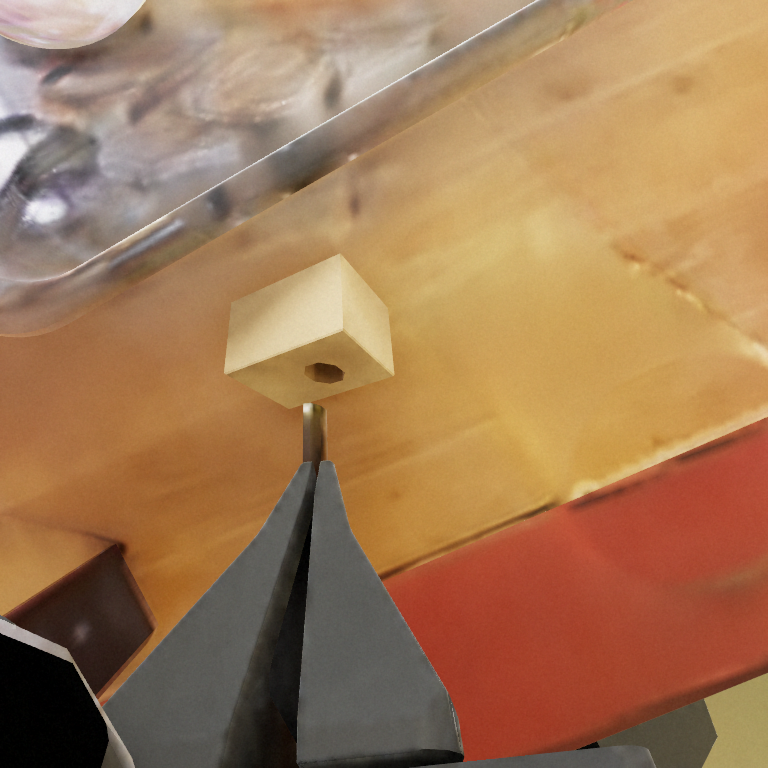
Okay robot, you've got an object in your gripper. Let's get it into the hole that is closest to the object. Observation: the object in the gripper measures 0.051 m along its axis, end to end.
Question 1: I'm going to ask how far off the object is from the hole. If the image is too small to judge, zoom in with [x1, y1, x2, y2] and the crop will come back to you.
[220, 350, 380, 510]
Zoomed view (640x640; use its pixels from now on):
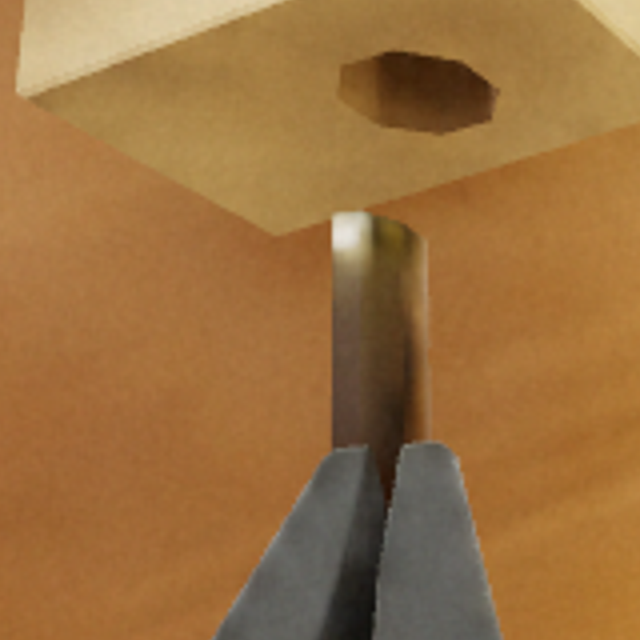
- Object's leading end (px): (380, 228)
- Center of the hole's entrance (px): (418, 94)
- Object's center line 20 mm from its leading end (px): (381, 464)
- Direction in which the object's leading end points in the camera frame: [-0.08, -0.87, 0.49]
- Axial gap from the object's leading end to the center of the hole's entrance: 12.3 mm
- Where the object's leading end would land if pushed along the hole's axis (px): (379, 96)
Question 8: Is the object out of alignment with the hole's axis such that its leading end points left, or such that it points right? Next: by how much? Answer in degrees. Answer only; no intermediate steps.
0°
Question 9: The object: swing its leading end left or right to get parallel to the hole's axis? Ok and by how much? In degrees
0°
